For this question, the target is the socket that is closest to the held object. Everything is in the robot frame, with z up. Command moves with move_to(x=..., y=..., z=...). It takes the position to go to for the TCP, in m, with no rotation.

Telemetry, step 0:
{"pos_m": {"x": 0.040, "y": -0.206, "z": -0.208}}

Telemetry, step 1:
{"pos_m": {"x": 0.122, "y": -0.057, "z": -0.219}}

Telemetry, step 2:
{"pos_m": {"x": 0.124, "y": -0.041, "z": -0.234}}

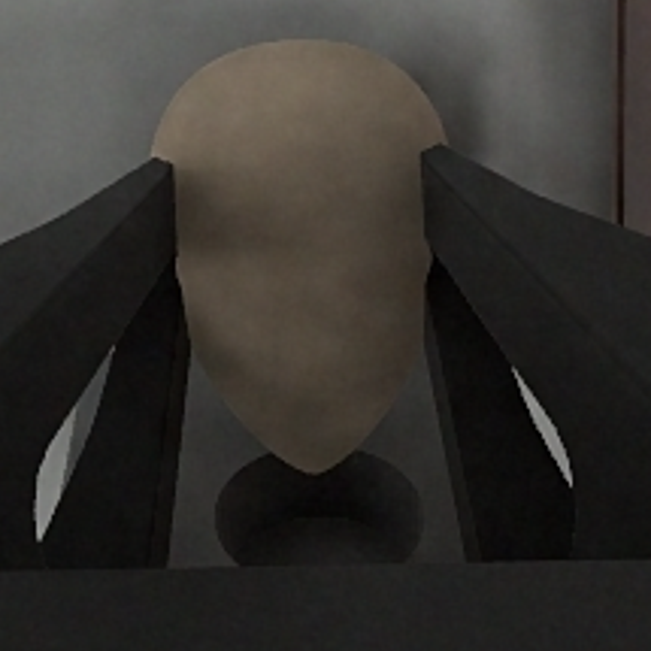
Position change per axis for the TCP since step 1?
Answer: {"x": 0.002, "y": 0.016, "z": -0.015}
